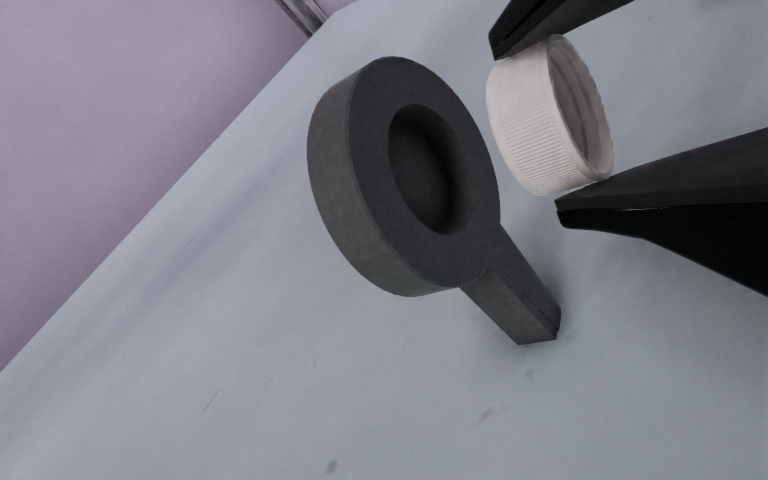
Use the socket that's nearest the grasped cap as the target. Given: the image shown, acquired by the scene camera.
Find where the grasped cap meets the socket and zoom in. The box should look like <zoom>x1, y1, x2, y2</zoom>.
<zoom>340, 20, 680, 360</zoom>
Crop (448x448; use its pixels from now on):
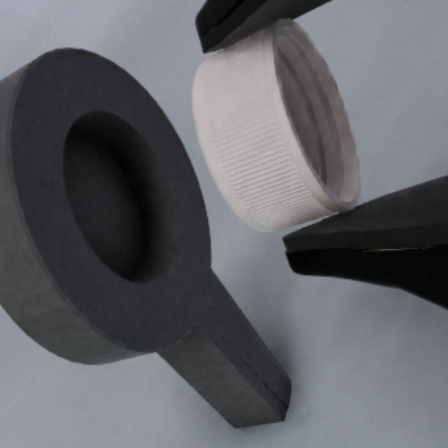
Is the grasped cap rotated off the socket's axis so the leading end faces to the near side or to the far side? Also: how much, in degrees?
3 degrees to the near side
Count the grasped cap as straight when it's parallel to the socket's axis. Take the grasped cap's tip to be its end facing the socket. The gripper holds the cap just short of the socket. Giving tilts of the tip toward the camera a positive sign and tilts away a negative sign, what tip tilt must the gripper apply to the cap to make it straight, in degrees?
-3°
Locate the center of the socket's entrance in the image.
(124, 196)
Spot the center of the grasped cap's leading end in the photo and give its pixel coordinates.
(236, 147)
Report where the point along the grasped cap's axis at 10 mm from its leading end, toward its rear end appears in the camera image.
(295, 123)
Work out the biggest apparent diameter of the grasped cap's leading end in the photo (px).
183
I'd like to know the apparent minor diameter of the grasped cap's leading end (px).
69
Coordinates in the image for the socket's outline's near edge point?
(74, 217)
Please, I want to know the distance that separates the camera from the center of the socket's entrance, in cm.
14.1 cm
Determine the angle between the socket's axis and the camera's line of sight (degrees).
57
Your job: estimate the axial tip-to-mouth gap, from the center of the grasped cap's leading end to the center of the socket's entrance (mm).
23.2
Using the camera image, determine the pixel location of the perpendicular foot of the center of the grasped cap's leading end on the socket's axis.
(237, 149)
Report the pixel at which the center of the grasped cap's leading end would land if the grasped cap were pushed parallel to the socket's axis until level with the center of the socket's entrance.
(123, 194)
